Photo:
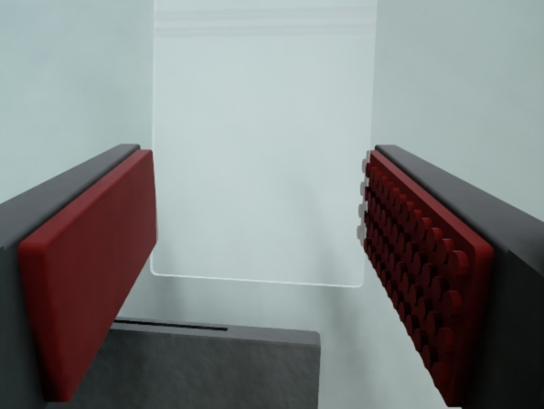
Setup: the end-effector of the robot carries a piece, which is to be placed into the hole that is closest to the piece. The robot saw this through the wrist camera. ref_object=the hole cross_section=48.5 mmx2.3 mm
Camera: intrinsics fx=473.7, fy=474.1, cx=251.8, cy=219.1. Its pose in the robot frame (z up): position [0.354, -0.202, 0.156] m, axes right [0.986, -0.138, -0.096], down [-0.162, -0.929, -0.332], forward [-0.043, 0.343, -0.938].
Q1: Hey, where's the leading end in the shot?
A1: (253, 280)
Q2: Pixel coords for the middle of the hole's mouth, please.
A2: (124, 321)
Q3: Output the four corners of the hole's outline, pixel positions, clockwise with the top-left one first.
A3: (24, 315), (30, 313), (228, 328), (226, 331)
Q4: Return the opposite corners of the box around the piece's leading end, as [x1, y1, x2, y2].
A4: [149, 273, 363, 288]
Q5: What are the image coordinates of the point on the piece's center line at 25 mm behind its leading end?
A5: (256, 167)
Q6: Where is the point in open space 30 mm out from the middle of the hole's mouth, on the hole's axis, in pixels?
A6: (127, 192)
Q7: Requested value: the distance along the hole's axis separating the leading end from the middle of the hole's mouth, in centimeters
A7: 1.16
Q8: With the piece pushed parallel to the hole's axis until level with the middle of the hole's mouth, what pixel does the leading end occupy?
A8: (251, 331)
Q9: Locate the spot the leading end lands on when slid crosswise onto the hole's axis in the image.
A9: (125, 272)
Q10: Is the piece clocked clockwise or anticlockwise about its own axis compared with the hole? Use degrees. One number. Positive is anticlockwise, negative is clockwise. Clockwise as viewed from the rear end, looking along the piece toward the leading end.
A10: -1.7
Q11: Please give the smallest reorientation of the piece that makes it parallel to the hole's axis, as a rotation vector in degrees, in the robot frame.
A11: [-1, 0, 0]
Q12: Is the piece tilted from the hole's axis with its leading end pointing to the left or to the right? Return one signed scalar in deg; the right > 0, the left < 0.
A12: +0.6
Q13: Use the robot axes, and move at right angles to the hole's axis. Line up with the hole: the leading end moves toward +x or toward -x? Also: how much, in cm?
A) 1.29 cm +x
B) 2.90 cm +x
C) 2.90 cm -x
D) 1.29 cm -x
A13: C
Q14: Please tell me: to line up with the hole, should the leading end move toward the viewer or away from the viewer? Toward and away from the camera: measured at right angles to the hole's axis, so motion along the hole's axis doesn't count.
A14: away
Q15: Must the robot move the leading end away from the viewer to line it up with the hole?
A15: yes
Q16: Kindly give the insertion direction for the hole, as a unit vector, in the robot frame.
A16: [-0.20, -0.90, -0.39]
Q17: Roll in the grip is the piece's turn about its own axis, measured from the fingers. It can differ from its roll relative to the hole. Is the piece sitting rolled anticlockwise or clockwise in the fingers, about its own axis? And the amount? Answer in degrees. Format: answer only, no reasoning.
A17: 7.8° clockwise
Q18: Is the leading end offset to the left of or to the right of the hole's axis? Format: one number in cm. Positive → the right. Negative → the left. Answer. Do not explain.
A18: +2.88
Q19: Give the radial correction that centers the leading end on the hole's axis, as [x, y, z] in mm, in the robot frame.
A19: [-29.0, 6.7, -0.2]
